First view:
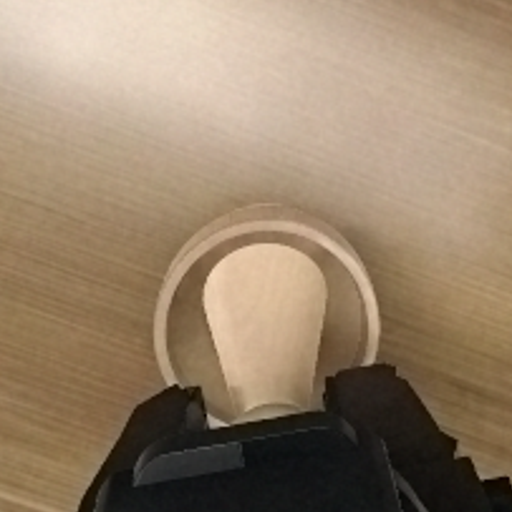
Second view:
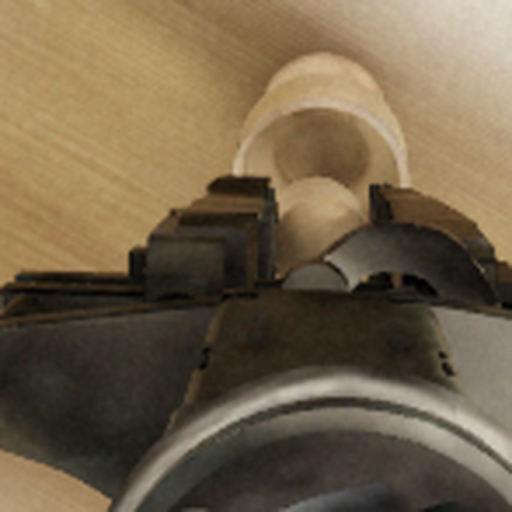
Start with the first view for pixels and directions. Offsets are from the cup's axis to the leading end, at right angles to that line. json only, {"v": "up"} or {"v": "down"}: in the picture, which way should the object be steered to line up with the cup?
{"v": "down"}
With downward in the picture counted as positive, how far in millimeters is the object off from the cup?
-8.8 mm
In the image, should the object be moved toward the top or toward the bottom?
Bottom
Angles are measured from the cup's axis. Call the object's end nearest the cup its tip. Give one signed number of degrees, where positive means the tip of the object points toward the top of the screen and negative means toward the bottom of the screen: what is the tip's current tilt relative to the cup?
23
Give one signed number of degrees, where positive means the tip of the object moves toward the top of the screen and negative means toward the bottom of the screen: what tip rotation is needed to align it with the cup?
-23
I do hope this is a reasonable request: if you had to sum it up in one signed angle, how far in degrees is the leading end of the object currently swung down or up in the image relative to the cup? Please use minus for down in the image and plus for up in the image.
+23°
